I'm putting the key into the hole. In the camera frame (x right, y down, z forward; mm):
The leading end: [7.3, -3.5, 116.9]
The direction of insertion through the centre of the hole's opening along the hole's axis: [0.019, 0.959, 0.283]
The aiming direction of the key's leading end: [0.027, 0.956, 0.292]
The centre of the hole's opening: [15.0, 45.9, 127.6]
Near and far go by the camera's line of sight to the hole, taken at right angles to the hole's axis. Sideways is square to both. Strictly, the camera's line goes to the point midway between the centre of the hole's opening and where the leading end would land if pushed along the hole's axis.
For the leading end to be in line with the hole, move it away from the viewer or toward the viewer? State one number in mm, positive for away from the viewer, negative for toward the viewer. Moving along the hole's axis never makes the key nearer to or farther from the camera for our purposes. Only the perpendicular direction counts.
-3
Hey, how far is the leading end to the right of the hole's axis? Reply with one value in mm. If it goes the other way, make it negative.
-7
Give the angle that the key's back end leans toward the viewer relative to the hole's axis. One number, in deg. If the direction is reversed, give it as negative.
1
